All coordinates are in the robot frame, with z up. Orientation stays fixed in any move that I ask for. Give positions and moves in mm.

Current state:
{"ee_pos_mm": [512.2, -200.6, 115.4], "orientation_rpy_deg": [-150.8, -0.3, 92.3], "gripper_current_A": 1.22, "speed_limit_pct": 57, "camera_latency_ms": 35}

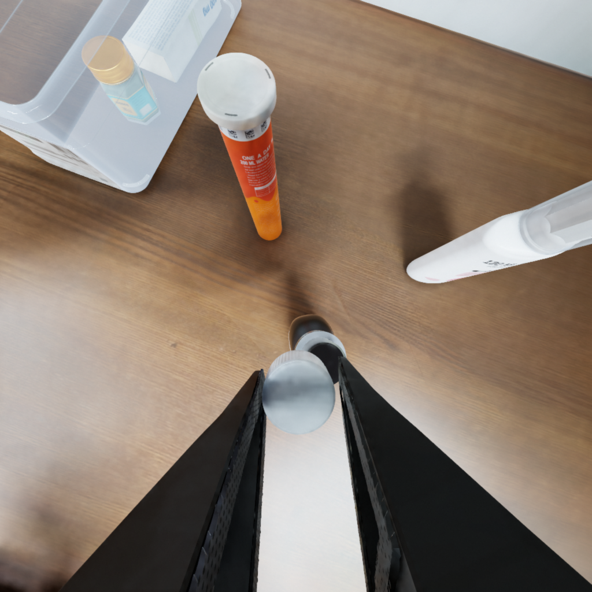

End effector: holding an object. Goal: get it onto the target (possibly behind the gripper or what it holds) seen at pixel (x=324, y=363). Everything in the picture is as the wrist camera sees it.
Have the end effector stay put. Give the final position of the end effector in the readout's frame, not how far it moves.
[512.2, -200.6, 115.4]
